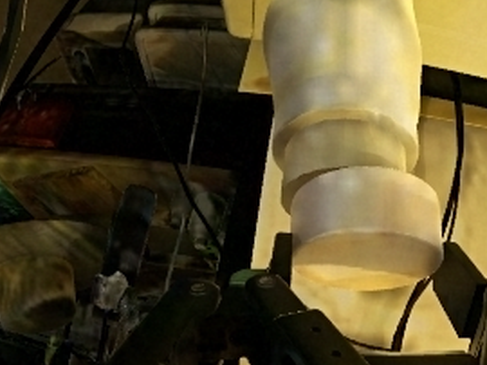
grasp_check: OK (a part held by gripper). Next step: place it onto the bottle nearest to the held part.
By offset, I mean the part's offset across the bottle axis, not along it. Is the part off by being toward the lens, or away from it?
Toward the lens, 3 mm.
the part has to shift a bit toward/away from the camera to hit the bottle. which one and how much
away, 3 mm
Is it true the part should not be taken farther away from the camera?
No
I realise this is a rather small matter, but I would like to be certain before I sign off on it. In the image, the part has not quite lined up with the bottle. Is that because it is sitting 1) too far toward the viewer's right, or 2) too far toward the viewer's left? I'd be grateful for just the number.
1
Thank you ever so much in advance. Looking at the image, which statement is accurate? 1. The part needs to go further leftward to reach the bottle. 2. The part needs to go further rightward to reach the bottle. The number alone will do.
1
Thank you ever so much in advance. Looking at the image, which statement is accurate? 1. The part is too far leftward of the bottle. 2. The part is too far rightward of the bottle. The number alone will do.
2
